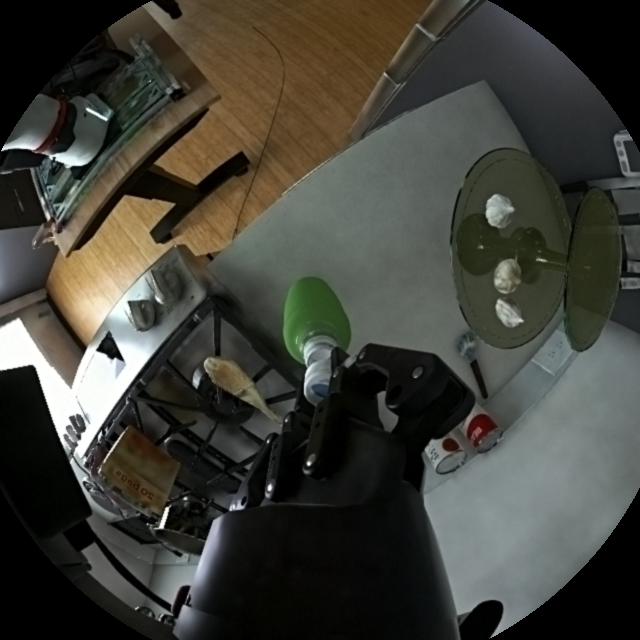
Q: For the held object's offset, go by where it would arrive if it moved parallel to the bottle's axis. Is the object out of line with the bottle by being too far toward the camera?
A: No

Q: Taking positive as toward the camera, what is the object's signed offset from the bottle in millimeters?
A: -2.4 mm

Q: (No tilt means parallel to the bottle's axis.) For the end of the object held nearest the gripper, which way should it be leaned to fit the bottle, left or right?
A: right

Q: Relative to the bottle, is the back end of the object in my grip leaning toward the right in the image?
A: No
